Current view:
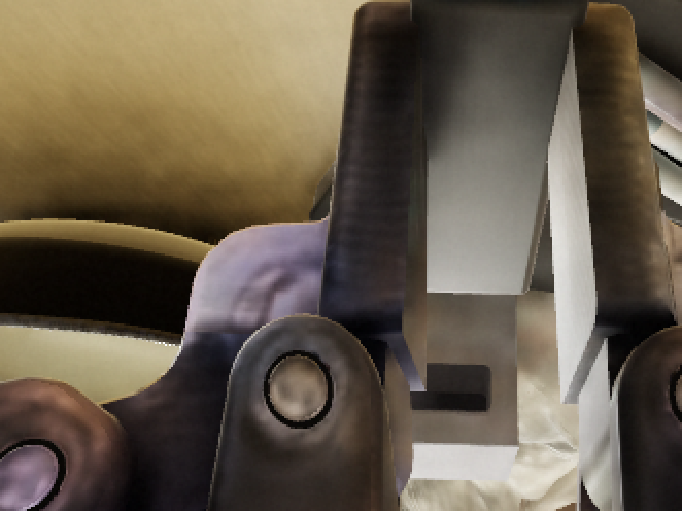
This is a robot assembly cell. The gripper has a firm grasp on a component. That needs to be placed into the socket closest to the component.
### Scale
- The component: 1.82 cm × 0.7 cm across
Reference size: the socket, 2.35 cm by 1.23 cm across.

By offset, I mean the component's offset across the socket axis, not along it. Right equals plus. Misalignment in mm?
4.4 mm
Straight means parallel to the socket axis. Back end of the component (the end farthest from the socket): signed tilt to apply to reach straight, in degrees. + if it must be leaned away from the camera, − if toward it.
-5°
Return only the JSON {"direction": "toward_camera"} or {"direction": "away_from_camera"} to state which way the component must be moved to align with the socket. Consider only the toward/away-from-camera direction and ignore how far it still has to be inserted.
{"direction": "away_from_camera"}
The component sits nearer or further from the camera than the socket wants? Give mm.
Nearer, 8.1 mm.
